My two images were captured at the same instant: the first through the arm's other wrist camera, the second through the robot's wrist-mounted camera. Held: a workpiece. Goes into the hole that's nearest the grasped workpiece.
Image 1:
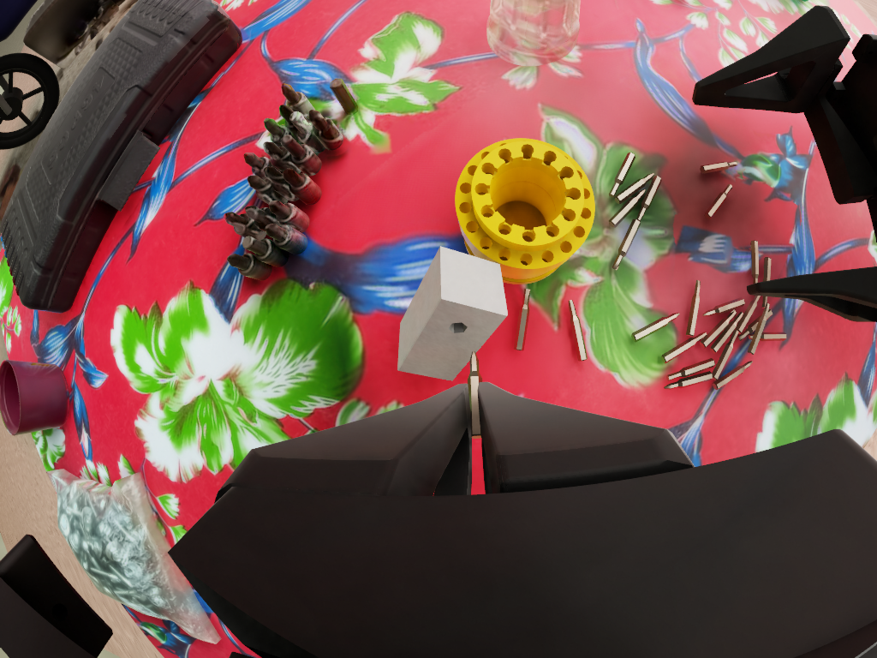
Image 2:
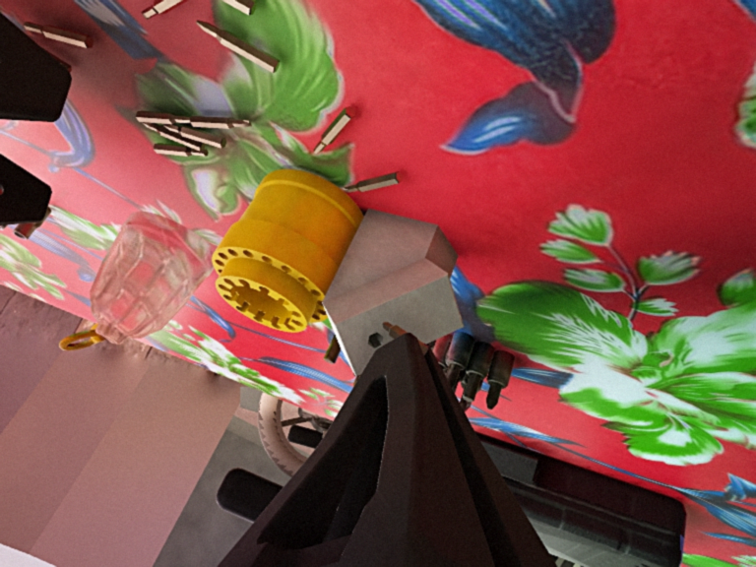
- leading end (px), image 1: (473, 351)
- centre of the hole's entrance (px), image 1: (457, 327)
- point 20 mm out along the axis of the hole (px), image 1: (460, 385)
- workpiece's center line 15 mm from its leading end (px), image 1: (475, 397)
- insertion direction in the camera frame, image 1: [-0.01, -0.80, 0.60]
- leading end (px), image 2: (383, 323)
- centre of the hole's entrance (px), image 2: (375, 340)
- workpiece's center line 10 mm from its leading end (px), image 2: (396, 332)
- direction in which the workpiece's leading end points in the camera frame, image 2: [-0.39, -0.21, 0.90]
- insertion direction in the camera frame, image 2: [-0.28, -0.30, 0.91]
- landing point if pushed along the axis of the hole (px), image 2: (379, 318)
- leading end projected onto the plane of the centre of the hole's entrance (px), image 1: (472, 339)
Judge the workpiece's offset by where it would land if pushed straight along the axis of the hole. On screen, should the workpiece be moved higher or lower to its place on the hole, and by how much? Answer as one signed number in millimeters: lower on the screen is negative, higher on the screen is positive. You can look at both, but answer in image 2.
-8 mm
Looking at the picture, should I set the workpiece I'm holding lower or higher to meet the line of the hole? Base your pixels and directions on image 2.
lower
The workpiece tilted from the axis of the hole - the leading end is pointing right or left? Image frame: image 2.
left
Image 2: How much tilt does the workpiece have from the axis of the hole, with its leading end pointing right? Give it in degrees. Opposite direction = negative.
-6
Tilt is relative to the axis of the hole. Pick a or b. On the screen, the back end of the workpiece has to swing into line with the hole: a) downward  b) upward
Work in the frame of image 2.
a
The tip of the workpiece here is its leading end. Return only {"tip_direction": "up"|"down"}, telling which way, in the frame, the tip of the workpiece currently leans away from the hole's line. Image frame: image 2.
{"tip_direction": "down"}
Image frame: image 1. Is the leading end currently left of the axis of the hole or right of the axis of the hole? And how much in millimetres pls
4 mm right
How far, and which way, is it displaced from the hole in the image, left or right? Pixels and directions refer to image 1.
4 mm right
